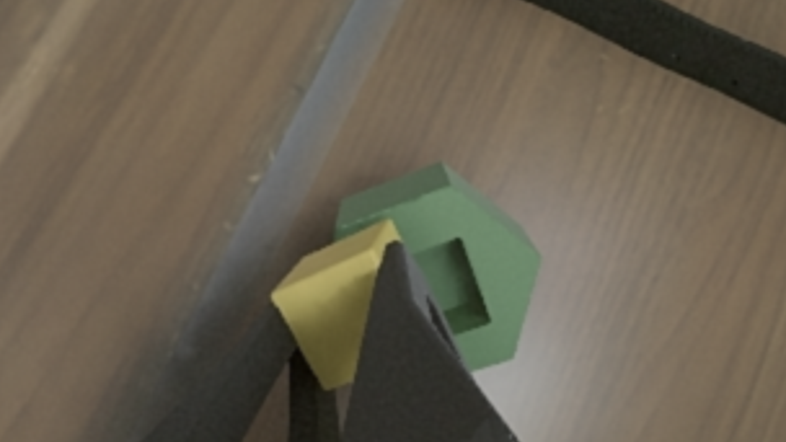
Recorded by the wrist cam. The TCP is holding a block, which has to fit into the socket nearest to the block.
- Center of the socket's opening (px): x=428, y=297
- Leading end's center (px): x=368, y=281
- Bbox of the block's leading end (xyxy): [301, 216, 436, 341]
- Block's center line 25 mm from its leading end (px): x=348, y=322
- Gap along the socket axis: 6 mm
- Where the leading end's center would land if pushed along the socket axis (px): x=369, y=272
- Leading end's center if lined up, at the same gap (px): x=430, y=307

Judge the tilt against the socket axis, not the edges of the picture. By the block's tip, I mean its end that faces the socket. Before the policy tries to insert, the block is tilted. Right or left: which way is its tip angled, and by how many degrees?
Right, 9 degrees

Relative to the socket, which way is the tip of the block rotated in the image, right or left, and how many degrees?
Right, 9 degrees

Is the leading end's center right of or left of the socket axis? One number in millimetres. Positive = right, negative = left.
-16

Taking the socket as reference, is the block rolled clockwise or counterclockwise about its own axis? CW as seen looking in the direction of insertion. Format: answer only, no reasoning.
Counterclockwise

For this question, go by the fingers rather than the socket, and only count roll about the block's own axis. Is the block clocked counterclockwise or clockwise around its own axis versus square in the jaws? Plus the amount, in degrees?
Counterclockwise, 1°

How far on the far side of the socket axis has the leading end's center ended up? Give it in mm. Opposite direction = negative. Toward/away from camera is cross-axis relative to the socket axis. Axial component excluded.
-9

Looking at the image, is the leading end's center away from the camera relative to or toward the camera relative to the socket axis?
Toward
